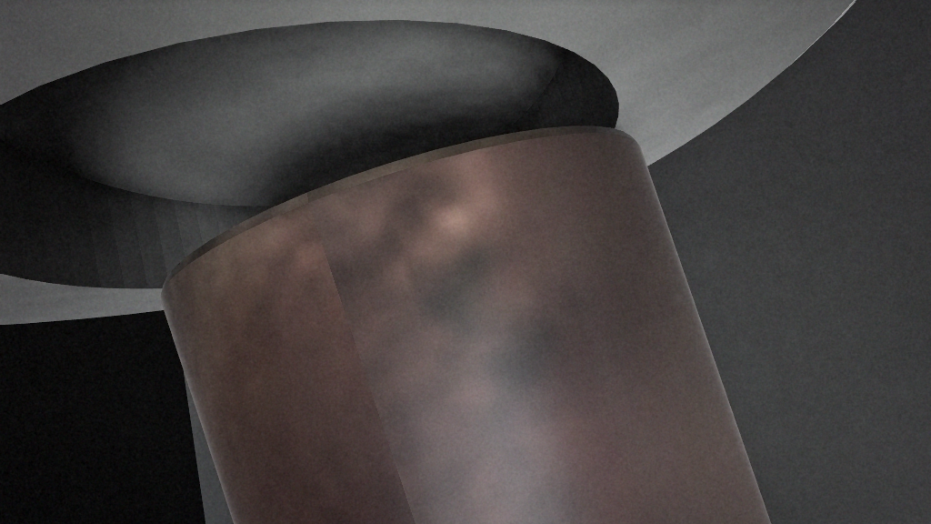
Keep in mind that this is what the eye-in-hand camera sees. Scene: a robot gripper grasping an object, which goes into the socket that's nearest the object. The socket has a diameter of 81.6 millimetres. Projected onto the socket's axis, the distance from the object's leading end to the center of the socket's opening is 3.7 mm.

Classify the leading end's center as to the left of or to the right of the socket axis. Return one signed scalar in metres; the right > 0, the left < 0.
0.0096
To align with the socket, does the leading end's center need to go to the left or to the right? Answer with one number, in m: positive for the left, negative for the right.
0.0096
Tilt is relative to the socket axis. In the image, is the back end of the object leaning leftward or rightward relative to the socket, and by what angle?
Rightward, 3°
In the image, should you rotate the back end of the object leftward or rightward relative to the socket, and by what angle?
Leftward, 3°
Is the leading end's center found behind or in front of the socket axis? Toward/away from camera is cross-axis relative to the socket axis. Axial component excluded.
behind
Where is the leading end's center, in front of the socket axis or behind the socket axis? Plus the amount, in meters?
0.0107 m behind
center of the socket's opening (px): [360, 219]
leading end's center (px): [422, 239]
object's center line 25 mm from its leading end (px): [464, 363]
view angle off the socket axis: 74°
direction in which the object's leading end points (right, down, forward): [-0.33, -0.94, 0.10]
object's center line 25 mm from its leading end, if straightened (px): [457, 365]
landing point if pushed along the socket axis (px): [417, 221]
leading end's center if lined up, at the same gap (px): [365, 240]
